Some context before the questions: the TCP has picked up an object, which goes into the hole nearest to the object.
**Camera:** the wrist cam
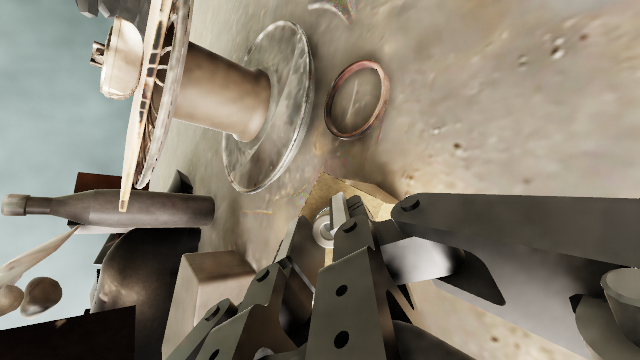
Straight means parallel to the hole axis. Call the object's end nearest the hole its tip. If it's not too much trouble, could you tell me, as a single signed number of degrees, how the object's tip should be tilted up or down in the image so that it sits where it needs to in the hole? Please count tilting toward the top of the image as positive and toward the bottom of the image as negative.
-12.8°
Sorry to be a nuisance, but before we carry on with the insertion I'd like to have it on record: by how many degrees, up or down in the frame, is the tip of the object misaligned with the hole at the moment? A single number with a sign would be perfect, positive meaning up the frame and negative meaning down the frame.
+12.8°
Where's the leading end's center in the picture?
(331, 225)
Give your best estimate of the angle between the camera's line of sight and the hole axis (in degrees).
3.6°
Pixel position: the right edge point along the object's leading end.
(347, 225)
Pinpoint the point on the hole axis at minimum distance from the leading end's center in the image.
(334, 227)
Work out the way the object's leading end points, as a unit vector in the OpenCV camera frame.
[0.16, -0.09, 0.98]
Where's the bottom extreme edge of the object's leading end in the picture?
(332, 241)
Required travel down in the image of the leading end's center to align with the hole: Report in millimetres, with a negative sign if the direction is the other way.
1
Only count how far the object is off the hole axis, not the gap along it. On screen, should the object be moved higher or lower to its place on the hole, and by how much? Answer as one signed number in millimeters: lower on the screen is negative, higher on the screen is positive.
-1 mm
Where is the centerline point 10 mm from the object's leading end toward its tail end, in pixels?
(329, 231)
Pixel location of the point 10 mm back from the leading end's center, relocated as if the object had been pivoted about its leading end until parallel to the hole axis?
(331, 226)
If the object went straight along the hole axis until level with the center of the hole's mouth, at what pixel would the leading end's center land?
(331, 224)
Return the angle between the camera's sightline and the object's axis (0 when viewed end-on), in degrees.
17.4°
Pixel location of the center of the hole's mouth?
(334, 226)
